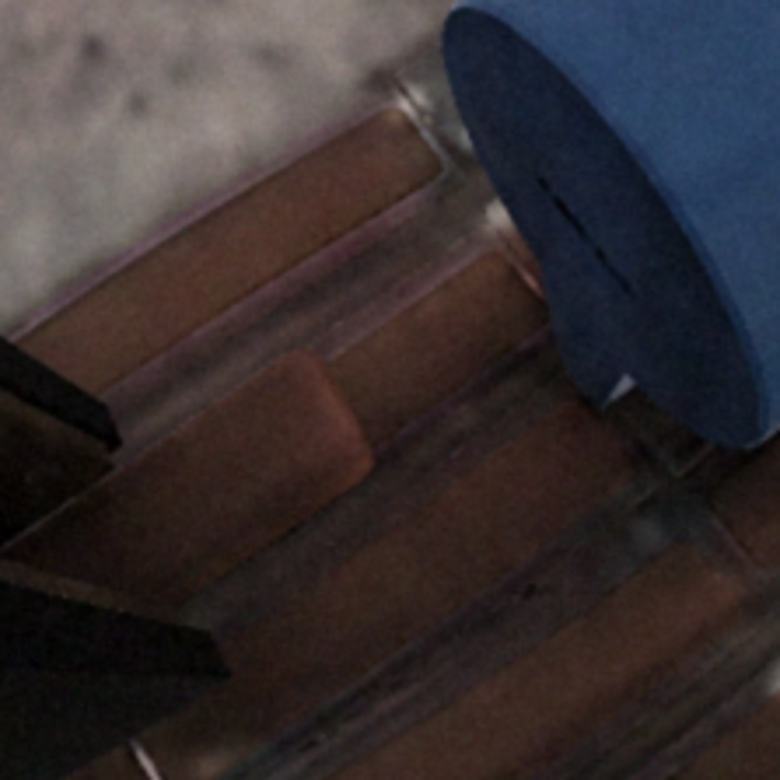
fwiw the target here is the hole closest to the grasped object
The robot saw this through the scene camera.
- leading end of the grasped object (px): (342, 397)
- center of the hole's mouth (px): (586, 237)
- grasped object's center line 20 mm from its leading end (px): (134, 536)
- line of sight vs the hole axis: 75.4 degrees
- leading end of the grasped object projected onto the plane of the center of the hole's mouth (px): (589, 230)
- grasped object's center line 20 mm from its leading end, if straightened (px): (125, 544)
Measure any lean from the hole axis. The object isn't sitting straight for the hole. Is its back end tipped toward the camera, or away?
Away
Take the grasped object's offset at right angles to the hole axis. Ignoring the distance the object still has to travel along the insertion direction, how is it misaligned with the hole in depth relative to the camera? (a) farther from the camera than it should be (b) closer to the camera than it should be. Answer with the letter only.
b
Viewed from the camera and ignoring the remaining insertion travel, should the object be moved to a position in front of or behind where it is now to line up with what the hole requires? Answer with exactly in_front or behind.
behind
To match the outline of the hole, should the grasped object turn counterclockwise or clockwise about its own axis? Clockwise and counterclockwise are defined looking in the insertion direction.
clockwise
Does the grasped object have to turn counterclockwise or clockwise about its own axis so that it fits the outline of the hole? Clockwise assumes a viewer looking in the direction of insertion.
clockwise
